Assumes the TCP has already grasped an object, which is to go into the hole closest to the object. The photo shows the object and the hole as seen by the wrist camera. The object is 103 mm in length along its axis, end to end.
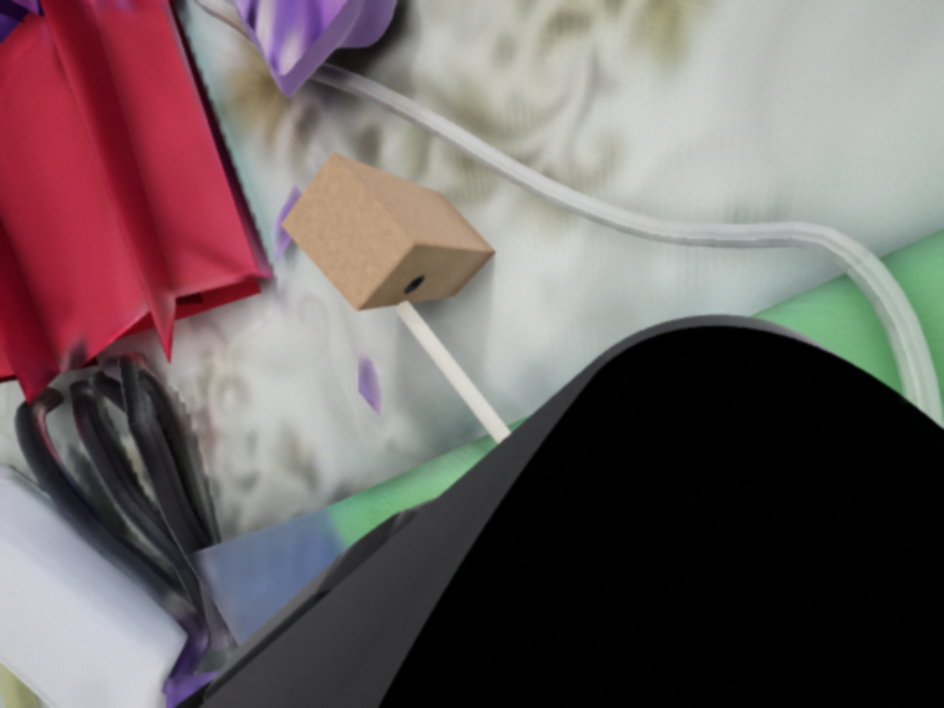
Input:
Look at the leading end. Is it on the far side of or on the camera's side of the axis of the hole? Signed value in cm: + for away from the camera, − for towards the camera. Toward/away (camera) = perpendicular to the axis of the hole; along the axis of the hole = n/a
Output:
0.02
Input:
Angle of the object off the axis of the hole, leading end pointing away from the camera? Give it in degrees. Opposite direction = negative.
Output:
9
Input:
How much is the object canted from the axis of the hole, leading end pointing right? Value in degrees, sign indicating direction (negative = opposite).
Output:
3
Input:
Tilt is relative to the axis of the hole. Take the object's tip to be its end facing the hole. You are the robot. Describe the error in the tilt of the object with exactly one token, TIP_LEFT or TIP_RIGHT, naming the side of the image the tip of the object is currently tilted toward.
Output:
TIP_RIGHT
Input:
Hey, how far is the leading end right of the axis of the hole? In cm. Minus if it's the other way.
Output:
-0.58
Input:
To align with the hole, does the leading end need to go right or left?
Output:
Right
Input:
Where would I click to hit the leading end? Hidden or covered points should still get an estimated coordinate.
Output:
[401, 305]
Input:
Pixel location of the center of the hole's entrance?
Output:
[414, 284]
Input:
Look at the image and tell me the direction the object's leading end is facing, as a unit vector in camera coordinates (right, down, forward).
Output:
[-0.60, -0.76, 0.25]
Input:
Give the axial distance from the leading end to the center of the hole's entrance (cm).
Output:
0.17 cm
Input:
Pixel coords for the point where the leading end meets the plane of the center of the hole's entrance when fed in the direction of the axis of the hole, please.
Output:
[397, 300]
